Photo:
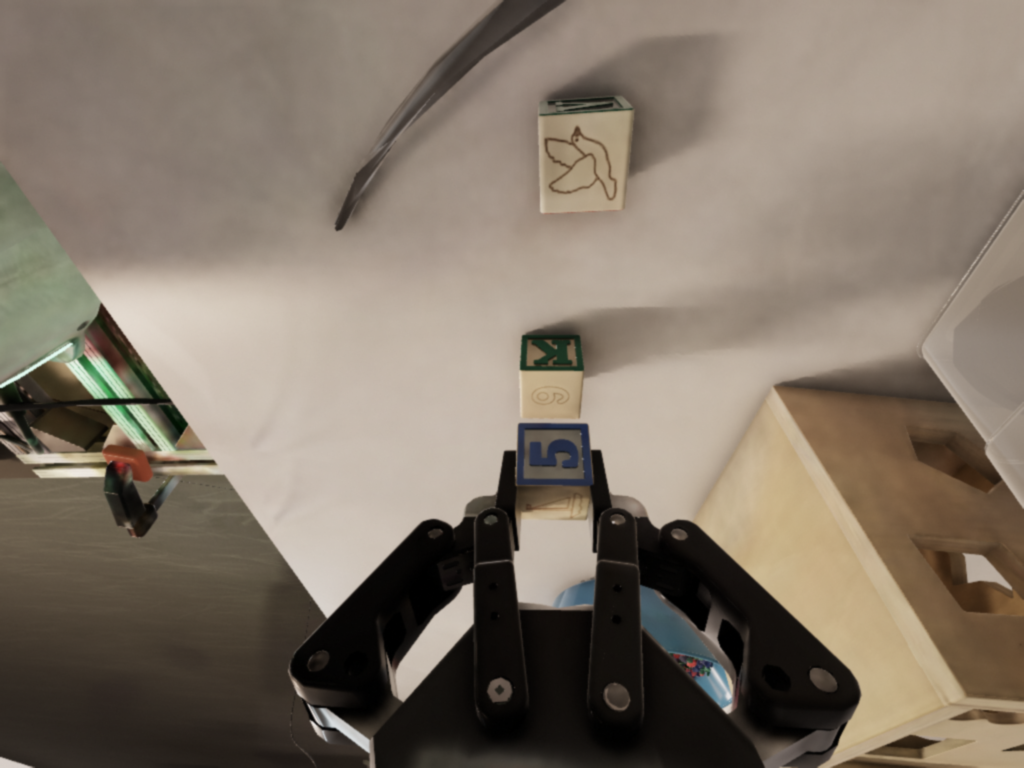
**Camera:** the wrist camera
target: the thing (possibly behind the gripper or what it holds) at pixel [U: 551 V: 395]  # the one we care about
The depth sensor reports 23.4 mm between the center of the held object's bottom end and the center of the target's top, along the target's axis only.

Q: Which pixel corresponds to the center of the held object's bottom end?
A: [552, 442]
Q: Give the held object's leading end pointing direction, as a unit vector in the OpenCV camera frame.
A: [0.04, -0.76, 0.65]
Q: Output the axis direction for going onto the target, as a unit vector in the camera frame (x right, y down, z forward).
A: [0.05, -0.64, 0.77]
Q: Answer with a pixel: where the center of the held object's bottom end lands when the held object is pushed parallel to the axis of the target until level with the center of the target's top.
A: [551, 407]
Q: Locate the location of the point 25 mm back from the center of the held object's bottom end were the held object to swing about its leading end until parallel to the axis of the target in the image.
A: [553, 488]
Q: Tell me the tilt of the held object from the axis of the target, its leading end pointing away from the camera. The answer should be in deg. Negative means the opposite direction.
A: -10
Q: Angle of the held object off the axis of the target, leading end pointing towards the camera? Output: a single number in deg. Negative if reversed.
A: 10
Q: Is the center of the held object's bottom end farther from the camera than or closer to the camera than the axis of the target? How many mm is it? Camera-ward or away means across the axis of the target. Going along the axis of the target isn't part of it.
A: farther, 7.1 mm
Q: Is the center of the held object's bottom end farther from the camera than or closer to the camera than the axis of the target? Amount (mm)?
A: farther, 7.1 mm
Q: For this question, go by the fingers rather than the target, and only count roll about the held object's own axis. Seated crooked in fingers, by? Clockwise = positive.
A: +2°
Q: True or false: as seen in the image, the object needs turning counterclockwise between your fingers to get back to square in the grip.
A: True
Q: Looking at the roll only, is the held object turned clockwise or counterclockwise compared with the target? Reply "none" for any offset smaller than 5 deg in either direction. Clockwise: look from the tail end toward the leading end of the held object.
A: none
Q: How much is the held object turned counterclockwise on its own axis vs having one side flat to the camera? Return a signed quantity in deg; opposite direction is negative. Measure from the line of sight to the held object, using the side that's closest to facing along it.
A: -2
